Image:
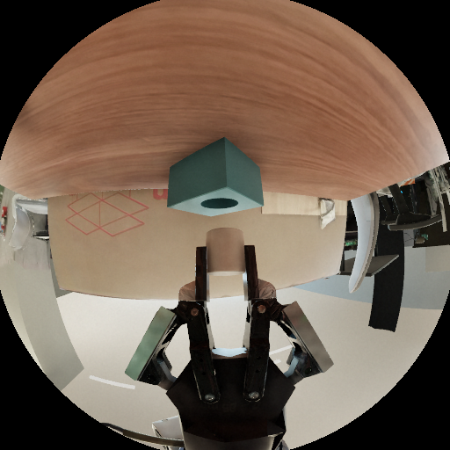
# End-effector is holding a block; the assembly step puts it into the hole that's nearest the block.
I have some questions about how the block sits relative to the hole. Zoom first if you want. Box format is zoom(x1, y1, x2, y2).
zoom(150, 160, 280, 290)
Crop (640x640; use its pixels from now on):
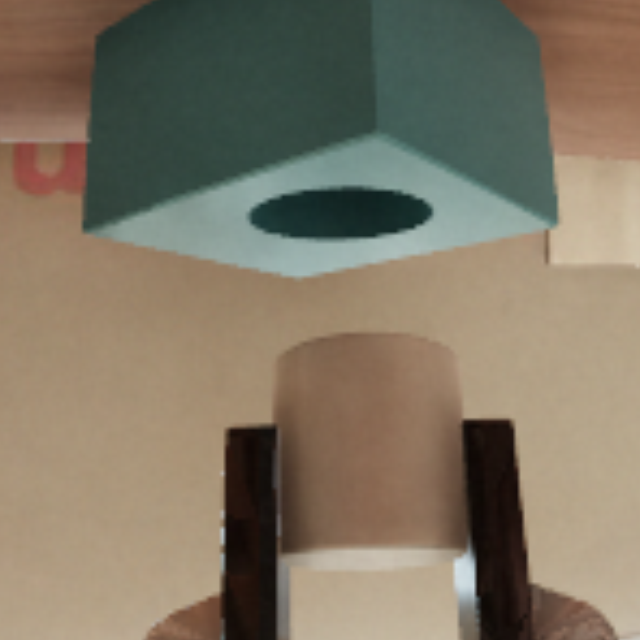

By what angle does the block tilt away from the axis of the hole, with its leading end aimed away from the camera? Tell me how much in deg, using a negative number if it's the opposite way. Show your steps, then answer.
If it were straight, the block would be seen about 85° from end-on
It's seen about 70° from end-on
Its rear end leans 85 - 70 = 15° towards the camera, so its leading end points away from the camera
Final answer: 15

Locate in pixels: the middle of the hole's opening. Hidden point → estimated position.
(341, 216)

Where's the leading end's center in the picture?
(366, 366)

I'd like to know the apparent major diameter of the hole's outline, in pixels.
186

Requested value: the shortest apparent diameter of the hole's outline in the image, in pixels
52

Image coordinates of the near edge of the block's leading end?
(366, 329)

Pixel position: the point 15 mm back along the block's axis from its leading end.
(369, 462)

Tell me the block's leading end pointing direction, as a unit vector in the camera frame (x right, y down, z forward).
[-0.03, -0.92, 0.40]

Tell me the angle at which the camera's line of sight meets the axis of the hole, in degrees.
74

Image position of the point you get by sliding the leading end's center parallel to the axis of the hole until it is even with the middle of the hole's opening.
(360, 208)

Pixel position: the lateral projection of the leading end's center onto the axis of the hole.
(346, 369)

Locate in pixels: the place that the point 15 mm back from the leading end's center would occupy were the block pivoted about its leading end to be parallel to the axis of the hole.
(370, 464)
